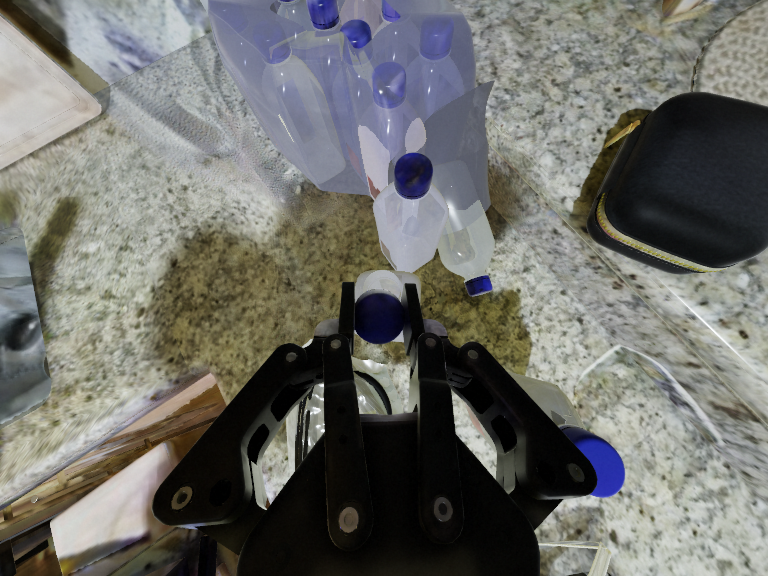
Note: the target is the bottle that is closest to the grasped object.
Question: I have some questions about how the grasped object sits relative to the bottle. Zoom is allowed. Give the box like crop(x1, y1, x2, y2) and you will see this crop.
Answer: crop(310, 250, 450, 390)
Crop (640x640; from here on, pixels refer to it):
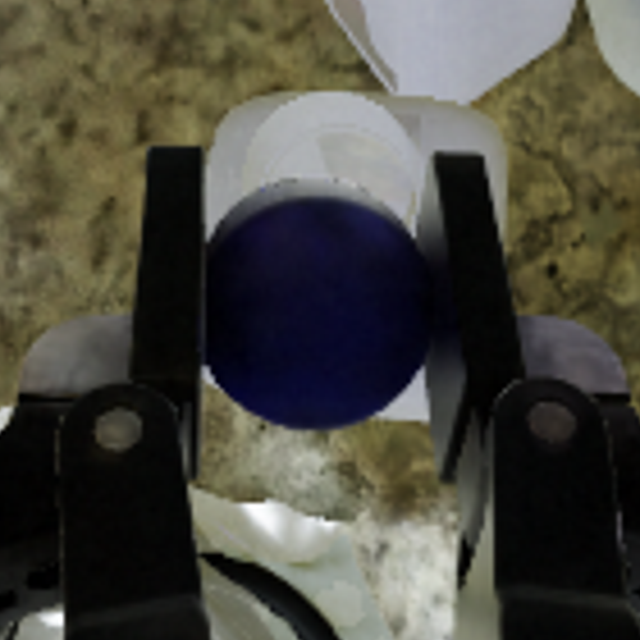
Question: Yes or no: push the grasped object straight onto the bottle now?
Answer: No. Swing the grasped object's back end 7.7 deg to the left and 23.2 deg toward the top of the picture, pivoting on its lower end. Move the grasped object 2.0 mm to the right and 17.8 mm toward the top of the picture. Then slide it straight on.
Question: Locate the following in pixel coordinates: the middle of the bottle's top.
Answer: (329, 174)
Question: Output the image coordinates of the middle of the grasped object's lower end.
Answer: (309, 284)
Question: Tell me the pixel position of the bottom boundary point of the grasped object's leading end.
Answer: (306, 390)
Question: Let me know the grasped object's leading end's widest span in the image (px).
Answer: 223
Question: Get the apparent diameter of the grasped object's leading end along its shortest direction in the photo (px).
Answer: 214
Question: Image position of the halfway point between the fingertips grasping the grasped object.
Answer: (310, 197)
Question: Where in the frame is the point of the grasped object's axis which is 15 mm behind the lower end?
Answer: (315, 316)
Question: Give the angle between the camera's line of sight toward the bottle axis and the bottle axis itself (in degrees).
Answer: 14.1
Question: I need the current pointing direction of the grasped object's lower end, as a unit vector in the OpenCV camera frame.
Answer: [-0.08, -0.17, 0.98]
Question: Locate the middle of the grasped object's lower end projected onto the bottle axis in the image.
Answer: (324, 159)
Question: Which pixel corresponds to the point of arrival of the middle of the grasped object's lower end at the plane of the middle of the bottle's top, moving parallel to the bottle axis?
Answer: (315, 292)
